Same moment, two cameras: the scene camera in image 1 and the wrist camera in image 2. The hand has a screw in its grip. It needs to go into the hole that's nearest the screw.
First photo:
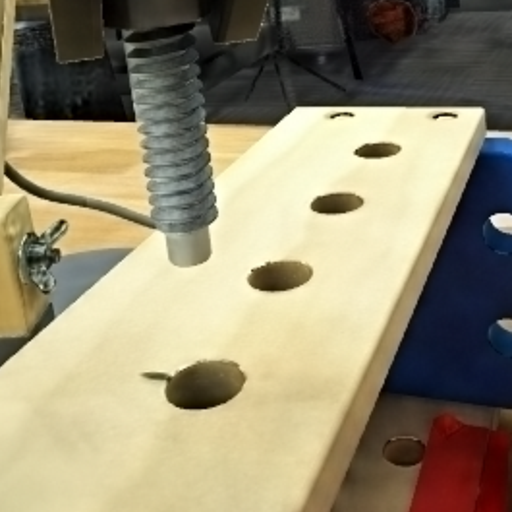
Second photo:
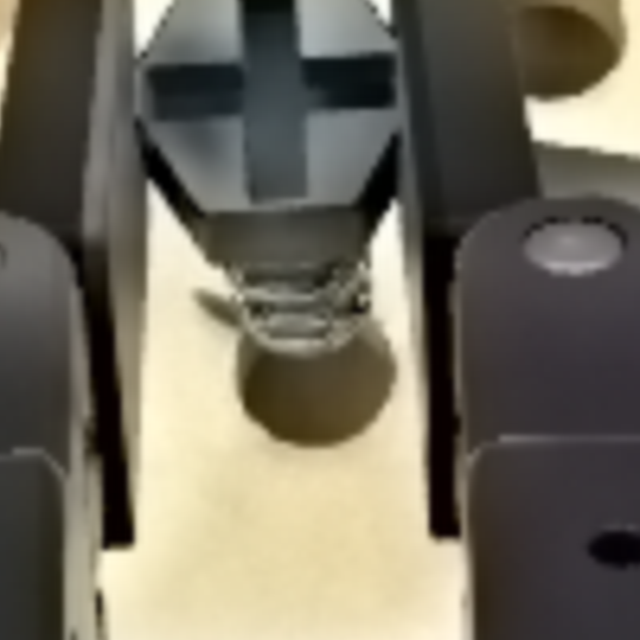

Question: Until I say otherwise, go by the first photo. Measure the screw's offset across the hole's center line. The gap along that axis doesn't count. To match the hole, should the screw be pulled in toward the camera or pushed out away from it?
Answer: Pushed out
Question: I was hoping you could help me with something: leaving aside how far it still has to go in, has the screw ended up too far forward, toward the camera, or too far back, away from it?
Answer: forward
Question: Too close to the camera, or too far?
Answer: Too close.
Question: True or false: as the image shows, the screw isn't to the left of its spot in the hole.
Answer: True
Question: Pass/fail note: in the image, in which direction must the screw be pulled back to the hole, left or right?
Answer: Left
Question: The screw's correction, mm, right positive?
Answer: -1 mm
